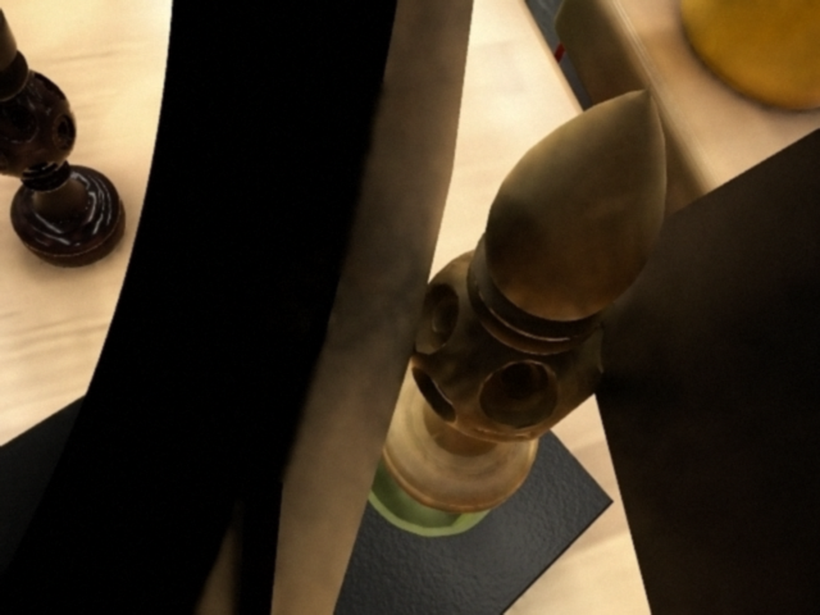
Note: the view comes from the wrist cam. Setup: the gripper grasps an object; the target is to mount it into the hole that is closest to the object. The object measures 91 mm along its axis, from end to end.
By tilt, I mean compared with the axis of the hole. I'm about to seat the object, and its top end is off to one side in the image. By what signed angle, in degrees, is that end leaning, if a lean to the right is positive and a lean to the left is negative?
-4°
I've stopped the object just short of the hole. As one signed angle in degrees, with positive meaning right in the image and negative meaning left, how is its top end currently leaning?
-4°
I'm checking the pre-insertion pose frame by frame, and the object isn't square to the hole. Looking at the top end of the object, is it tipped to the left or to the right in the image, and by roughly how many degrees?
To the left, about 4°
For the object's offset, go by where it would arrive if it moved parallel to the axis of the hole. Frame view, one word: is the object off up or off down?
down
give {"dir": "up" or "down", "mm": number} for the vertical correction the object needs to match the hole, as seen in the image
{"dir": "up", "mm": 1.5}
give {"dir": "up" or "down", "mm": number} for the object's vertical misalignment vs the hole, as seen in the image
{"dir": "down", "mm": 1.5}
